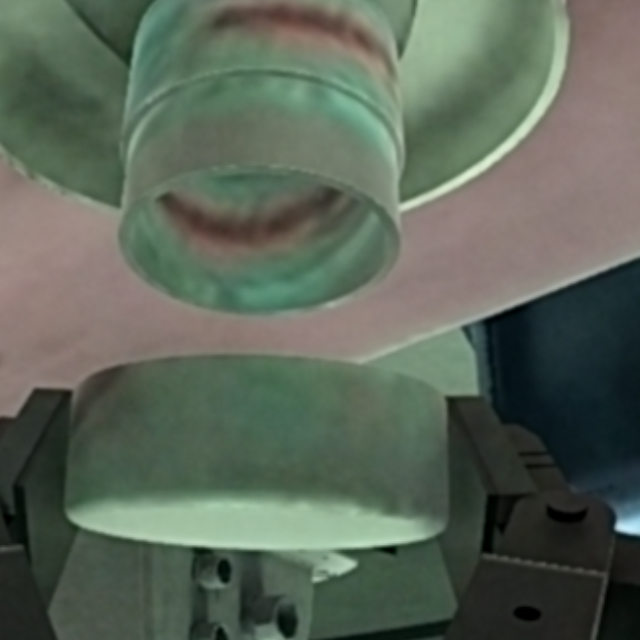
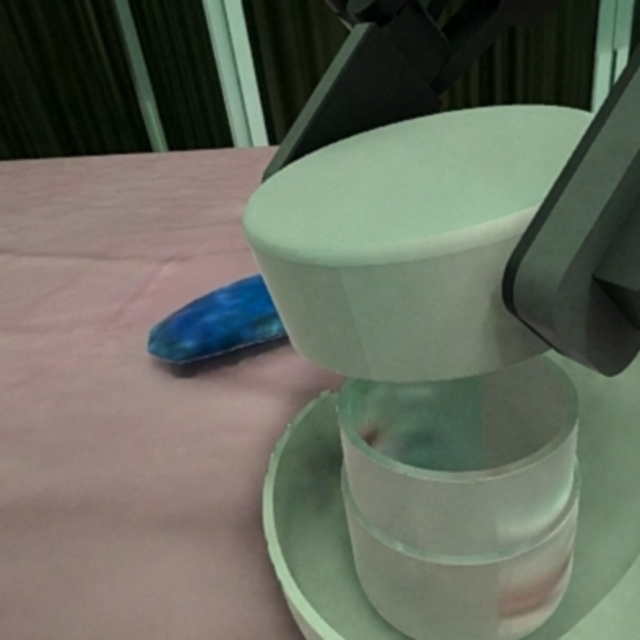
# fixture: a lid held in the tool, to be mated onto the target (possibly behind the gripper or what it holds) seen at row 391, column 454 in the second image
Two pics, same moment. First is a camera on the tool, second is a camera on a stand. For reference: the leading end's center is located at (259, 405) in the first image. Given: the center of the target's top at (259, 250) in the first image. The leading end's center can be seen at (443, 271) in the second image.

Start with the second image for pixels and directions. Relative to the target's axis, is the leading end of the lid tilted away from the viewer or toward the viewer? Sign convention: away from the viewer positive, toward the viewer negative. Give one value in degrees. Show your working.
Leading end at (443, 271)
10 mm back along its center line: (433, 216)
If it were straight, that would be at (440, 213)
The difference has a component of 1.8 px toward the viewer
At about 1.95 px/mm, that's 1.8 / 1.95 = 0.9 mm
Its rear end leans asin(0.9 / 10) = 5° that way, so its leading end points away from the viewer
Final answer: 5
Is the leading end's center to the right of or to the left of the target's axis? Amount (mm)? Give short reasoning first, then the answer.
Leading end at (443, 271), target at (454, 391)
Gap along the axis ≈ 25.9 mm
Pushed straight on, it lands at (449, 397)
Its miss has a component of 5.3 px to the left
Scale that way ≈ 5.28 px/mm
Offset = 5.3 / 5.28 = 1.0 mm
Final answer: Left, 1.0 mm
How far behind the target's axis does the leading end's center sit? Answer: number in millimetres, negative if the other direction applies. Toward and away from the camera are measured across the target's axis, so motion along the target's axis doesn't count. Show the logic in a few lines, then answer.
The second image: leading end at (443, 271), target at (454, 391)
The first image: leading end at (259, 405), target at (259, 250)
Let g be the gap along the axis, d the offset away from the second image's camera, and s the offset to the right in the second image
s ≈ -1.0 mm
In the second image it looks 19.8 mm out along the axis: 0.8 g + 0.6 d = 19.8
In the first image it looks 23.1 mm out along the axis: 0.85 g - 0.33 d - 0.4 s = 23.1
Solving: g = 26.0 mm, d = -1.7 mm
Final answer: -1.7
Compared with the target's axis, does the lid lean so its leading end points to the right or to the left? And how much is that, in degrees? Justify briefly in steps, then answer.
Leading end at (443, 271)
10 mm back along its center line: (433, 216)
If it were straight, that would be at (440, 213)
The difference has a component of 7.8 px to the left
At about 6.4 px/mm, that's 7.8 / 6.4 = 1.2 mm
Its rear end leans asin(1.2 / 10) = 7° that way, so its leading end points to the right
Final answer: Right, 7 degrees
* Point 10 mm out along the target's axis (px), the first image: (257, 305)
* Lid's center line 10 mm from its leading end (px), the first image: (257, 471)
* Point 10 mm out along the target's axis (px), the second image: (452, 347)
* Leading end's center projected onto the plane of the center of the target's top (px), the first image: (263, 257)
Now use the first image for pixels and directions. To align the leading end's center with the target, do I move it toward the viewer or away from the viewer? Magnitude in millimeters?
Toward, 1.9 mm
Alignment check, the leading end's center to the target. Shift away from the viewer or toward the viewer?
Toward
